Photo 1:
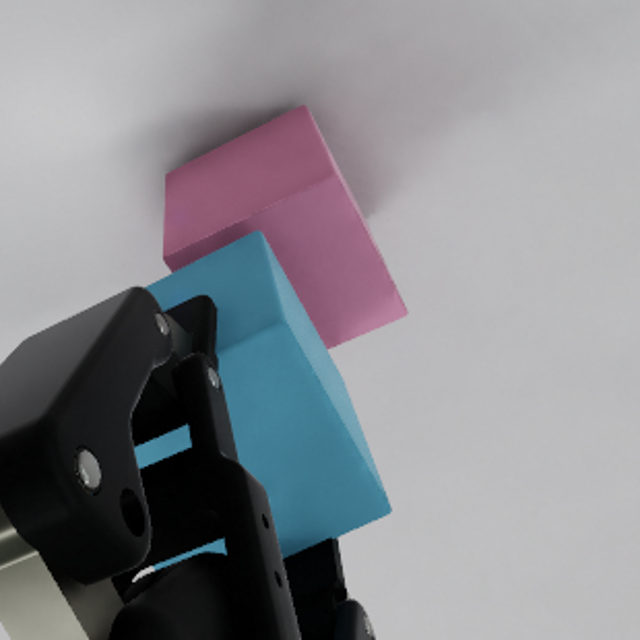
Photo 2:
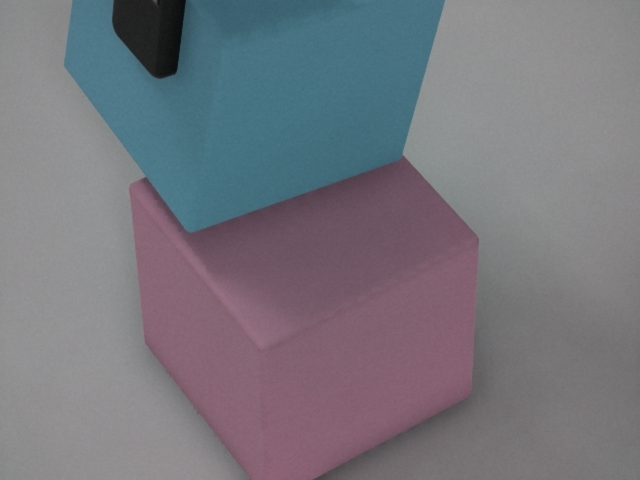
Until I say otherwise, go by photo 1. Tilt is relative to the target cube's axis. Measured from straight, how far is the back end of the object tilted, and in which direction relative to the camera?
11°, toward the camera
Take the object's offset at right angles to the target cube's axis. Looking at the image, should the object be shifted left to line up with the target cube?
No
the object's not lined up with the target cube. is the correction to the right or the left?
to the right
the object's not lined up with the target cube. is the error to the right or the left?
to the left
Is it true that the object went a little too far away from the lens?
Yes
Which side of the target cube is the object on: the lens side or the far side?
the far side
